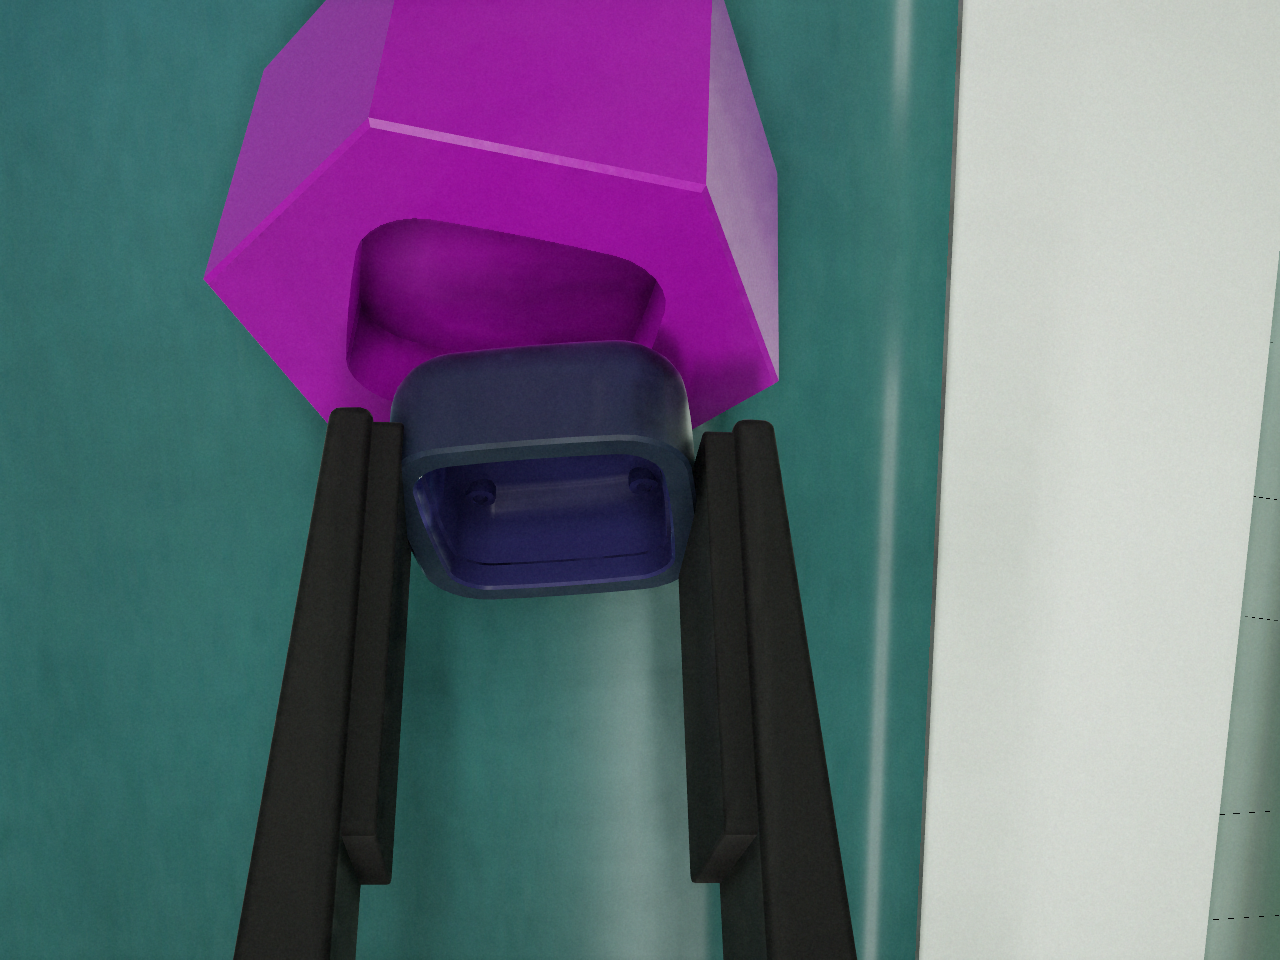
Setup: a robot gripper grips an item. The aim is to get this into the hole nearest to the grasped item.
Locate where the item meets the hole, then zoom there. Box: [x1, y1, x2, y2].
[240, 80, 1010, 850]
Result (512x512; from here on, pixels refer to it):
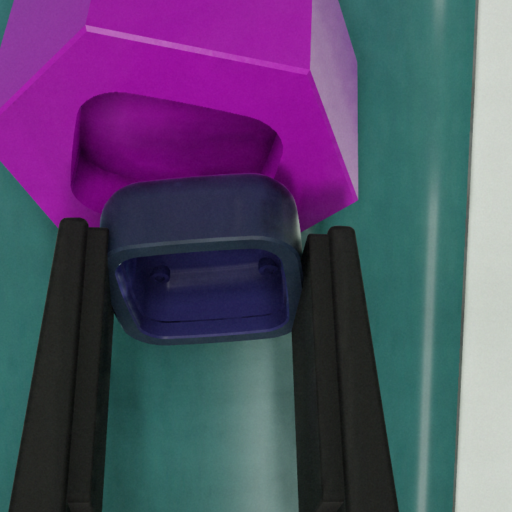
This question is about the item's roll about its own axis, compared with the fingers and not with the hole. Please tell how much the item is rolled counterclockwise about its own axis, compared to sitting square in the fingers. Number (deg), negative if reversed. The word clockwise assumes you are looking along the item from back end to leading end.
11.4
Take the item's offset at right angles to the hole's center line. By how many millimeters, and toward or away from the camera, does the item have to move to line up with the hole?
8.4 mm toward the camera.
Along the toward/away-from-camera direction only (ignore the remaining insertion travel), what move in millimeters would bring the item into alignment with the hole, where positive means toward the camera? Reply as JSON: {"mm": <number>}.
{"mm": 8.4}
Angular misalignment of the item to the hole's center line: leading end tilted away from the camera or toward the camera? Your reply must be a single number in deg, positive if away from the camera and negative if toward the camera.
1.1
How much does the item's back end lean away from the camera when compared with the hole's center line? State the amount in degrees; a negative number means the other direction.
-1.1
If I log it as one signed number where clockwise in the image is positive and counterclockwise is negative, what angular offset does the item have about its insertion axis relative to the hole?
-18.3°
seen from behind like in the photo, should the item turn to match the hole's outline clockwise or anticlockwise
clockwise
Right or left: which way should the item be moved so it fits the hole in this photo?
left
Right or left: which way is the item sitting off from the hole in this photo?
right
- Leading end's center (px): (206, 219)
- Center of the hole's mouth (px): (173, 170)
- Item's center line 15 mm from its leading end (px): (206, 295)
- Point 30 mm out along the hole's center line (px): (151, 334)
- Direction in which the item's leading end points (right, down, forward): [-0.03, -0.84, 0.54]
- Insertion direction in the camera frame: [0.05, -0.84, 0.54]
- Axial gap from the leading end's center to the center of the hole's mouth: 2.9 mm
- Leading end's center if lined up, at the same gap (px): (171, 184)
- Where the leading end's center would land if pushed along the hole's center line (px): (207, 205)
